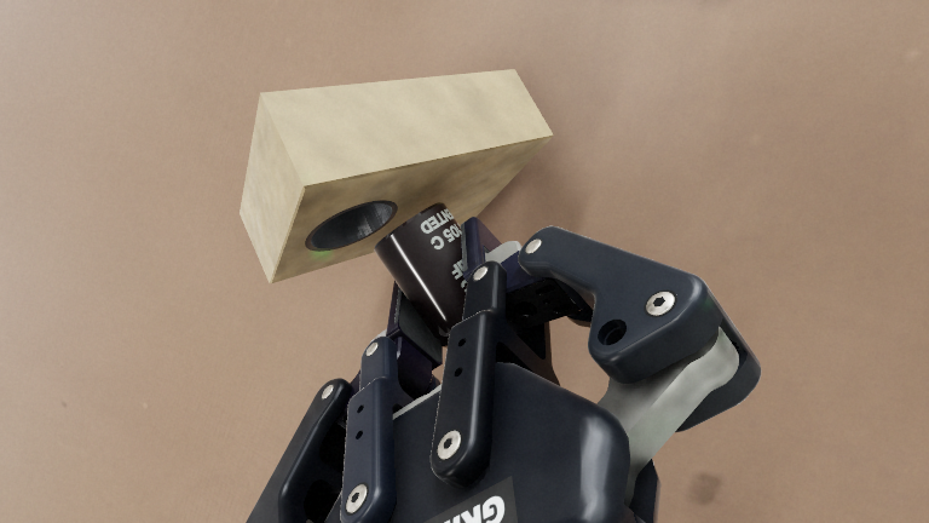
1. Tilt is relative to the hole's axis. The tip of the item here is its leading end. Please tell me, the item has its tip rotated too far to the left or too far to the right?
Too far to the left.
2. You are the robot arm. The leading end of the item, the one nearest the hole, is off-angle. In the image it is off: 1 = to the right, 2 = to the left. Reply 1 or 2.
2
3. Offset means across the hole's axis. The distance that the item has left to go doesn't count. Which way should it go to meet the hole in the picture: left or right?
Left
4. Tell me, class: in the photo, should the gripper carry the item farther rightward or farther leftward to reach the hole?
It should carry it farther leftward.
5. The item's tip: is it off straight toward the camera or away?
Toward, by 11.9°.
